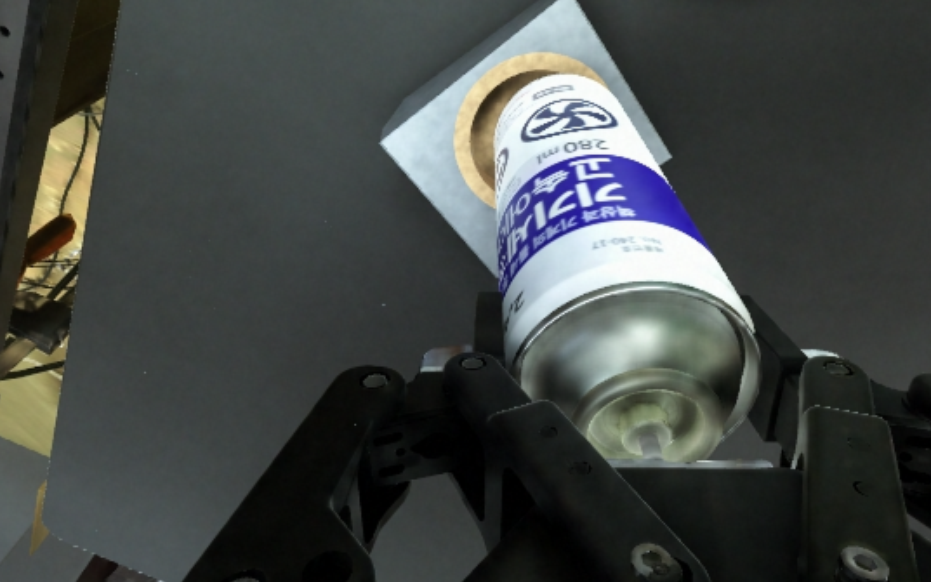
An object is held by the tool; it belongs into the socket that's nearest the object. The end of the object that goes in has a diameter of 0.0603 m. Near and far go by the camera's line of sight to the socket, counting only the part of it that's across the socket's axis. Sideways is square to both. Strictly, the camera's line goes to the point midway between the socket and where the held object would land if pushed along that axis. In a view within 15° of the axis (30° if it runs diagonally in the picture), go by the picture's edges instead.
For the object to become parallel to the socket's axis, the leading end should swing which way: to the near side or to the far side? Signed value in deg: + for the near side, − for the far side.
-1.0
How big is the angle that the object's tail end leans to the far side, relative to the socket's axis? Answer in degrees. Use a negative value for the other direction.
1.0
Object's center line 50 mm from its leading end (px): (572, 182)
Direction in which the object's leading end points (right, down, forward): [-0.01, -0.54, 0.84]
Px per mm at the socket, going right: 2.1
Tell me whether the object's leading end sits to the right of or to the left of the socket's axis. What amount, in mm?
Right, 9.3 mm
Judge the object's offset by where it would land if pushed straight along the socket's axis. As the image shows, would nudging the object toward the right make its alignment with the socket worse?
Yes
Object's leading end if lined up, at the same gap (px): (540, 146)
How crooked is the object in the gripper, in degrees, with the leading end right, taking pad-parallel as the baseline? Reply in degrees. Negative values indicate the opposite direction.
-0.6
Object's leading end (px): (559, 138)
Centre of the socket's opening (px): (537, 140)
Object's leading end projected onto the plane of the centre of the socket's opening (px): (556, 133)
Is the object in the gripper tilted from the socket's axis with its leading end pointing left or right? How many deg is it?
Right, 5.2 degrees
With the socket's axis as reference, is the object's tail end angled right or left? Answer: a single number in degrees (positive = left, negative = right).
5.2
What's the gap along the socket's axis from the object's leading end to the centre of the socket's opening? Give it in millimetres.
Hard to tell from this far: roughly 0 to 13 mm. A closer look would settle it.
